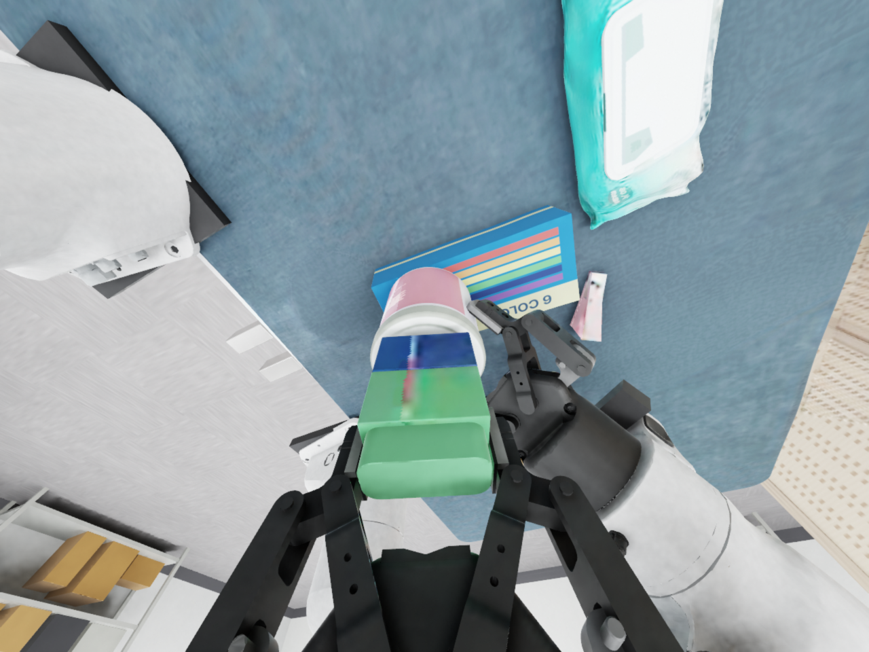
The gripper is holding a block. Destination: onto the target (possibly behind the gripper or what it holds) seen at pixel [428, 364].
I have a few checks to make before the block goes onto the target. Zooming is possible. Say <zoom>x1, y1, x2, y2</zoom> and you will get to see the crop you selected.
<zoom>180, 230, 540, 590</zoom>
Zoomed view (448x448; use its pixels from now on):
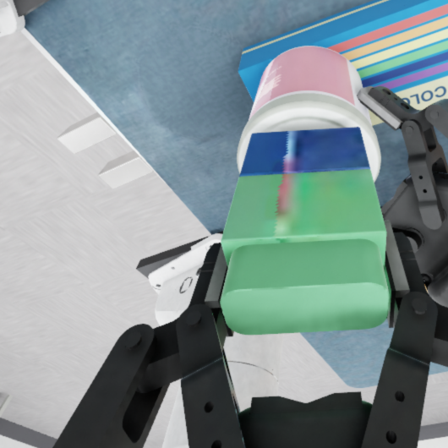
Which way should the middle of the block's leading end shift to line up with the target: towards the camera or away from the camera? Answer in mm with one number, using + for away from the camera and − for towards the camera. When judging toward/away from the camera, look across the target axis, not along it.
9
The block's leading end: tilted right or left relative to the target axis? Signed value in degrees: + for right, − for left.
-1.0
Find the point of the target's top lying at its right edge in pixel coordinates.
(380, 169)
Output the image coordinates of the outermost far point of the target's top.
(307, 216)
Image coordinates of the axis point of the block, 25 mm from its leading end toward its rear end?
(309, 201)
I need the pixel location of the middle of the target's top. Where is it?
(308, 167)
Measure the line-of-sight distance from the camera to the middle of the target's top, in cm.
22.6 cm
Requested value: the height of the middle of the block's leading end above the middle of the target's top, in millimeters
15
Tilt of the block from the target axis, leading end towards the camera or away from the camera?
Away
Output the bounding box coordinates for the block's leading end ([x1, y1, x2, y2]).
[251, 125, 360, 212]
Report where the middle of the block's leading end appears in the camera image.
(309, 172)
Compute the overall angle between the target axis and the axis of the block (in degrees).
3.6
